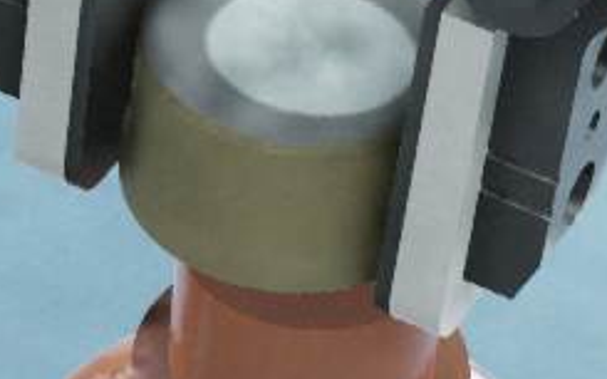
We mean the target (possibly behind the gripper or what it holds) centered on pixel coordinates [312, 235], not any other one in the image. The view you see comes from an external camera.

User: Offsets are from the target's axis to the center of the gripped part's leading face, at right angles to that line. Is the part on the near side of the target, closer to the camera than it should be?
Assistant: No

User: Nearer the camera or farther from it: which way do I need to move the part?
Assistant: Nearer the camera.

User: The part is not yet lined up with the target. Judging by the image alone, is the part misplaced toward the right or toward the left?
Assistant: Toward the left

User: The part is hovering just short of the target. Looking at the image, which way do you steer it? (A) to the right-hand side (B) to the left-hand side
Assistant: A

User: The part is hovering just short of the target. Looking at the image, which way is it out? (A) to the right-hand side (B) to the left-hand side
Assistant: B
